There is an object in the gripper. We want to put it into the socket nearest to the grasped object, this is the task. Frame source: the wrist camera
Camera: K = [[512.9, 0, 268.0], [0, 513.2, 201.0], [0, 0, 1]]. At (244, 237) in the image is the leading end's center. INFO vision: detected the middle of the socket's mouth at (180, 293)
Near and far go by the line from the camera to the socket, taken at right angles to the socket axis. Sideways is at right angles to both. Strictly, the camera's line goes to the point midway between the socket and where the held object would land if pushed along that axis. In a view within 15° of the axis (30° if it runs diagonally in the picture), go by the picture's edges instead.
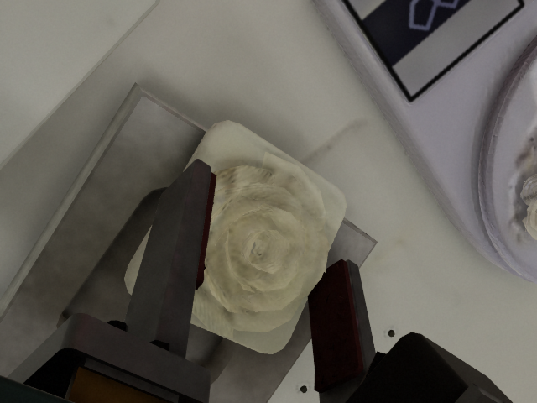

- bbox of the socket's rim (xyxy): [47, 171, 299, 396]
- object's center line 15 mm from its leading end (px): (266, 242)
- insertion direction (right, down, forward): [-0.30, -0.29, 0.91]
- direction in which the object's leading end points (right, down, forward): [-0.48, -0.03, 0.88]
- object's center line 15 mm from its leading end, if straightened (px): (257, 254)
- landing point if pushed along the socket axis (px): (233, 221)
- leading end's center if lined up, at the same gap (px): (187, 315)
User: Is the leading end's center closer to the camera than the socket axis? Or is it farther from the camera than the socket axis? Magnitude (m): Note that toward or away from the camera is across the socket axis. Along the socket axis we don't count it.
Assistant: 0.016 m closer
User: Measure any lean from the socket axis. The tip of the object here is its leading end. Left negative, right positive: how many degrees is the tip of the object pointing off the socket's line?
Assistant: -16°
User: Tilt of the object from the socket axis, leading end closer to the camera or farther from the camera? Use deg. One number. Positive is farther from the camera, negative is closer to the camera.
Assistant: 8
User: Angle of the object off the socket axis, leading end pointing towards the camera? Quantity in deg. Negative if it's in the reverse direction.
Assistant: -8
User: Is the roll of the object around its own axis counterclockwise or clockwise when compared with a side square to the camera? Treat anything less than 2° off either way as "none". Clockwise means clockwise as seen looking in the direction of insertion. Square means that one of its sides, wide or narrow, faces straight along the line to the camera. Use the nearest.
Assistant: clockwise
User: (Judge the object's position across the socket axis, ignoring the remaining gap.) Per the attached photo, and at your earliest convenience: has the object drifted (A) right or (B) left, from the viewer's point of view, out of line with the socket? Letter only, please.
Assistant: A
